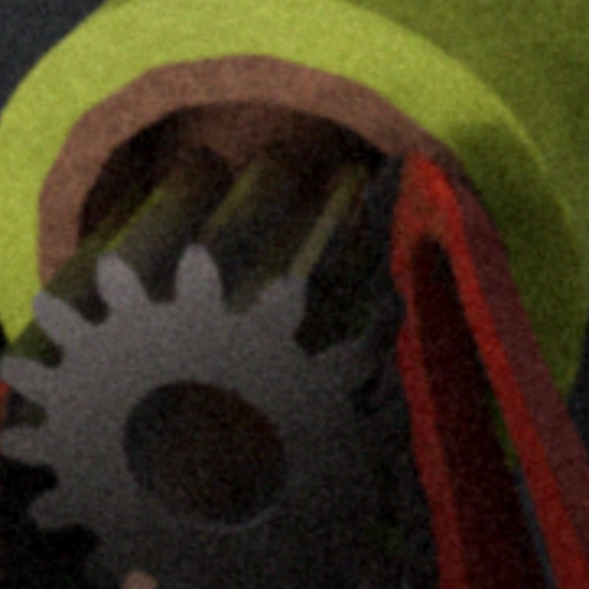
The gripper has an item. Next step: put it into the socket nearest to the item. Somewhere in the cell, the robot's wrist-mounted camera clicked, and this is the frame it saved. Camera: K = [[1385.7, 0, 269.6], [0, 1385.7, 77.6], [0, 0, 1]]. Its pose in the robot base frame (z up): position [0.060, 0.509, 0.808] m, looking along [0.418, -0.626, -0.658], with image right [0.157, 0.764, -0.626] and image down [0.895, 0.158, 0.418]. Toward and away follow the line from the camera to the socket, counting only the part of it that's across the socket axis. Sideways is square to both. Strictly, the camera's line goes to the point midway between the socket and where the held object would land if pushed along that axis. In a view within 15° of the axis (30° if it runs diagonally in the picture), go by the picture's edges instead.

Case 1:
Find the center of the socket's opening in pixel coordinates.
(264, 284)
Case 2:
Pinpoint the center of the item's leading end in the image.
(281, 320)
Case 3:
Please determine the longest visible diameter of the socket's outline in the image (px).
403 px
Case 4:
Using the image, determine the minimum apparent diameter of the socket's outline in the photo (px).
333 px
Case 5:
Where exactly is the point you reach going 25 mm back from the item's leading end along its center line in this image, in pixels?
(205, 456)
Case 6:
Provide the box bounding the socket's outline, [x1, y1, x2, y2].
[78, 100, 463, 451]
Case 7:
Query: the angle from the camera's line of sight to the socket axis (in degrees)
35°
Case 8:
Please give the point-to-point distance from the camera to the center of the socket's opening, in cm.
15.0 cm
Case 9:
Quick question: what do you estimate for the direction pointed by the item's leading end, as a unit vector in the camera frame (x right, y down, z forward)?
[0.28, -0.33, 0.90]
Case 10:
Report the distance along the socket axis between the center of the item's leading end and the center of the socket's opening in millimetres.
2 mm
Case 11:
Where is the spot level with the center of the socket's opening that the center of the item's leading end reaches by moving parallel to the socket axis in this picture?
(285, 312)
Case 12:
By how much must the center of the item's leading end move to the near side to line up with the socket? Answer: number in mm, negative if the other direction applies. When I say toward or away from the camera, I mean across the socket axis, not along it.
+2
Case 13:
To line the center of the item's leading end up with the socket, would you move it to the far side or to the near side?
Near side
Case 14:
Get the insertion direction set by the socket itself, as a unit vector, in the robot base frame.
[0.07, -0.41, -0.91]
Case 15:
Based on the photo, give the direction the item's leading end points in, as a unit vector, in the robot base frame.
[0.12, -0.40, -0.91]
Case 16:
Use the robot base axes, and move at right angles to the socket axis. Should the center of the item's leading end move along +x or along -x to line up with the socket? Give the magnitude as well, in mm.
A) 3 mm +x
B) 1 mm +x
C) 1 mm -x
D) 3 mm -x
D
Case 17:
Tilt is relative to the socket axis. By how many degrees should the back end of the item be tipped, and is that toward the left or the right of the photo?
2°, toward the right.
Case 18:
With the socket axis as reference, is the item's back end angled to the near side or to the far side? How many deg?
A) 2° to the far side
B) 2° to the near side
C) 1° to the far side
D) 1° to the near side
B
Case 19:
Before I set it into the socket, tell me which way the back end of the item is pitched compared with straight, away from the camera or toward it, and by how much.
Toward the camera by 2°
